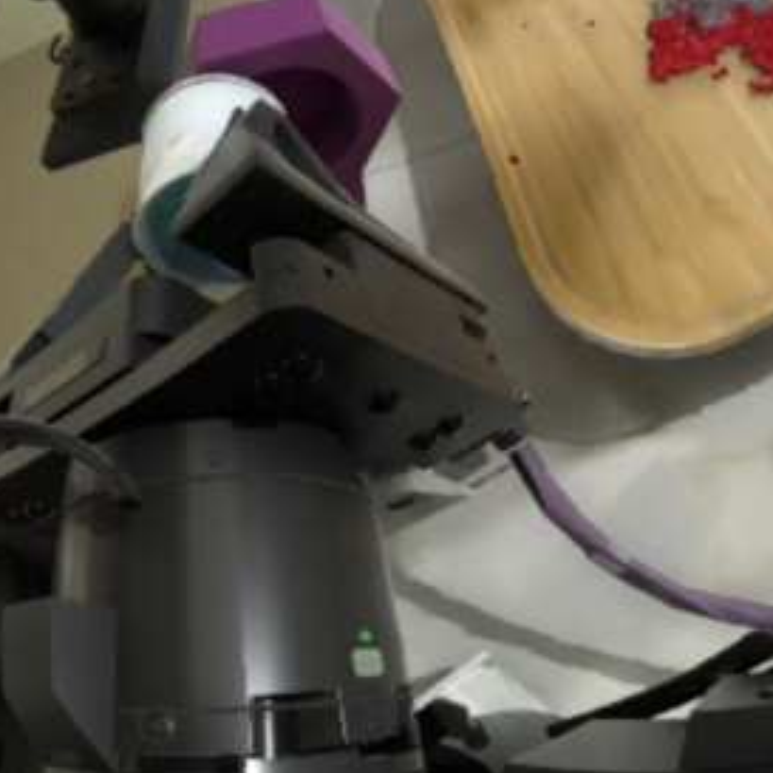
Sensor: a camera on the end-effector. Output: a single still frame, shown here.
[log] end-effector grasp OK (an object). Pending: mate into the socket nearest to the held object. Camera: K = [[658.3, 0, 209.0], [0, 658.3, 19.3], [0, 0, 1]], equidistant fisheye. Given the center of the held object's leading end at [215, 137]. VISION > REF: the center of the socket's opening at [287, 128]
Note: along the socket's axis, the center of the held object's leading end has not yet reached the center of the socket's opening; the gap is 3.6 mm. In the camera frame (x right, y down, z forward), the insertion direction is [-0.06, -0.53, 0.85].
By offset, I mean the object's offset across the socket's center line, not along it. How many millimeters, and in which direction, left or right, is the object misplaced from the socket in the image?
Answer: 24.2 mm, left
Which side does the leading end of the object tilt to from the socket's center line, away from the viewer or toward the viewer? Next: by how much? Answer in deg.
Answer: away, 6.2 degrees
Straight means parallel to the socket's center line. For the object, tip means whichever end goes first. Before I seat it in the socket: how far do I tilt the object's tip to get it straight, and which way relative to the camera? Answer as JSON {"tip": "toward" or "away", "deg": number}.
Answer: {"tip": "toward", "deg": 6.2}
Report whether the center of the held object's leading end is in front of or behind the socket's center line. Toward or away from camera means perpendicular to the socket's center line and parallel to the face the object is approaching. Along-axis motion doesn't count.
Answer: in front
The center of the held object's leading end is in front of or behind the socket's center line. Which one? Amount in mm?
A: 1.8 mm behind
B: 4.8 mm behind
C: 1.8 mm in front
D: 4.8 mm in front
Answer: D
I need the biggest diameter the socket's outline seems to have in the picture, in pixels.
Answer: 153 px
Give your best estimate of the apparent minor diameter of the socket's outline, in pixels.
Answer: 112 px
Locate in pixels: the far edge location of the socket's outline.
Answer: [293, 180]
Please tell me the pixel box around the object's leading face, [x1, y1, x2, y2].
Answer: [142, 73, 288, 192]
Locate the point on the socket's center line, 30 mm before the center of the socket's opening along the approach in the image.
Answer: [301, 192]
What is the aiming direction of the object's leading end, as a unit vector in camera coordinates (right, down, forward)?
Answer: [-0.03, -0.44, 0.90]
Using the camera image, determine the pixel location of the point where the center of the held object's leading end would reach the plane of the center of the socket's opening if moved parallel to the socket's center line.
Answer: [214, 130]
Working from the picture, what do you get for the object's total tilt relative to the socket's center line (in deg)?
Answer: 6.2 degrees
